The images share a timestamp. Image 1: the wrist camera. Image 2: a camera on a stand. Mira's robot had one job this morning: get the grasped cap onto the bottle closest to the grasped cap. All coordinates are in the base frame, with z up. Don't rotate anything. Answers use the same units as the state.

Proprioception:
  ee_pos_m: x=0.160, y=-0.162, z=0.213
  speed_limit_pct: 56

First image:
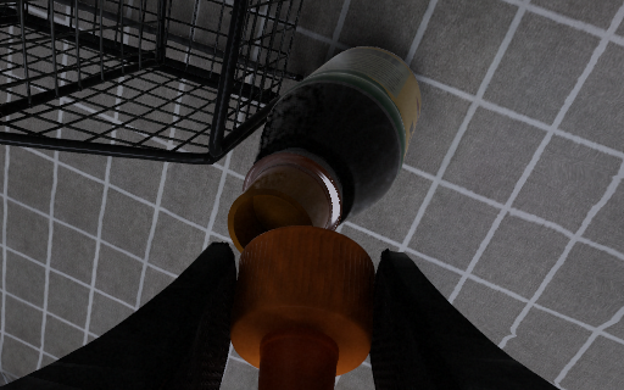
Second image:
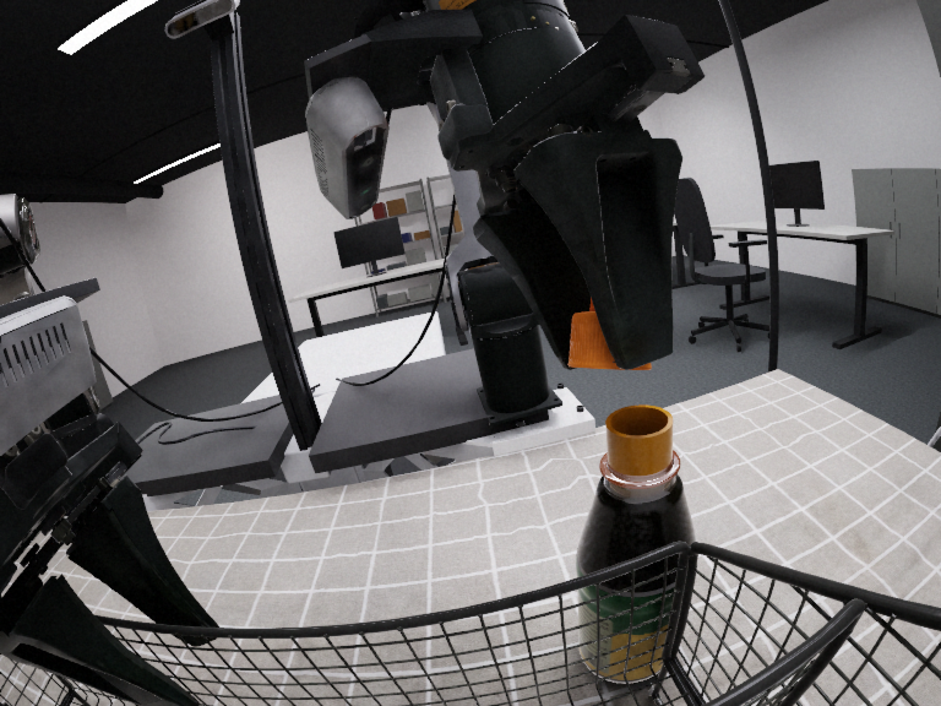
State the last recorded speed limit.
56%

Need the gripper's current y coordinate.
-0.162

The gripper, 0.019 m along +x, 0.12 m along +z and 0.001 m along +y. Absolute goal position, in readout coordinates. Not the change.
x=0.179, y=-0.161, z=0.333
